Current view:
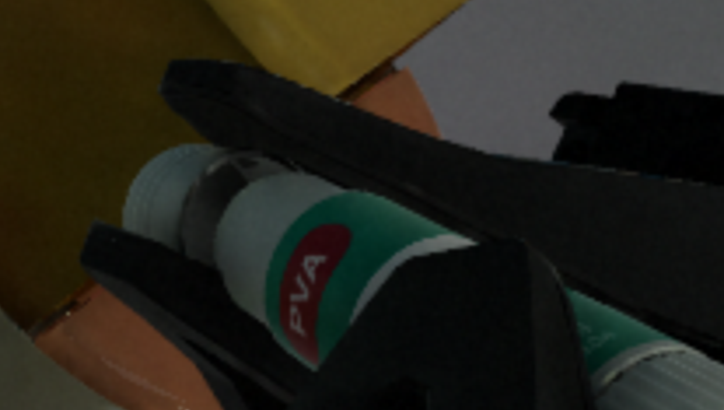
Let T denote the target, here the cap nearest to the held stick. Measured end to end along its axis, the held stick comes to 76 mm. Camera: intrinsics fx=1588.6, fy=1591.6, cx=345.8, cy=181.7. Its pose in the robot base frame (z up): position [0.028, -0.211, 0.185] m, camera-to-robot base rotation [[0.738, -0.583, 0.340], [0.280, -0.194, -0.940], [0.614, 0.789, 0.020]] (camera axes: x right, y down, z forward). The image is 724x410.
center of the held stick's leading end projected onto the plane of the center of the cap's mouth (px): x=238, y=230
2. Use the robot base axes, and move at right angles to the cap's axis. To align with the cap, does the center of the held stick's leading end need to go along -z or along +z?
+z
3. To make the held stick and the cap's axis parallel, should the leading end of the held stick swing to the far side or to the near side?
far side
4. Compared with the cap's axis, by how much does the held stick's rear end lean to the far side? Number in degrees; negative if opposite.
7
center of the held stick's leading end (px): x=272, y=237
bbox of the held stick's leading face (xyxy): [211, 171, 330, 302]
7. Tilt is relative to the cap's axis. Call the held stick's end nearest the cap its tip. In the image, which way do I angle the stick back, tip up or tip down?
Tip down
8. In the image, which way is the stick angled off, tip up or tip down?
Tip up
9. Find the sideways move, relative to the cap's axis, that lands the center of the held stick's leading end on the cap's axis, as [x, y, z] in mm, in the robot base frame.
[1.4, -0.3, 0.9]
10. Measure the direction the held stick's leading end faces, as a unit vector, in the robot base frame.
[0.05, -0.87, -0.50]
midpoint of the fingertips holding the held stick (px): x=563, y=341
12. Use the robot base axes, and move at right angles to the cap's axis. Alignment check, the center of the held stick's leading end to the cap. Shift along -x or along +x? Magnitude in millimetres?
+x, 1.4 mm
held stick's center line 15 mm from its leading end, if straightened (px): x=329, y=248
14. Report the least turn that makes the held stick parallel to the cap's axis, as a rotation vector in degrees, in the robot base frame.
[-13, 1, -3]
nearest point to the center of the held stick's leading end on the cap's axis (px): x=285, y=236
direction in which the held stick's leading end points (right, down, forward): [-0.51, -0.25, 0.82]
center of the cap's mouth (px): x=251, y=230
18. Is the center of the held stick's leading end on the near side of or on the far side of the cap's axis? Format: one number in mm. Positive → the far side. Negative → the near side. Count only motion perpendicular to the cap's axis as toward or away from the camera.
-1.7
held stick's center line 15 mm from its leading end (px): x=338, y=276
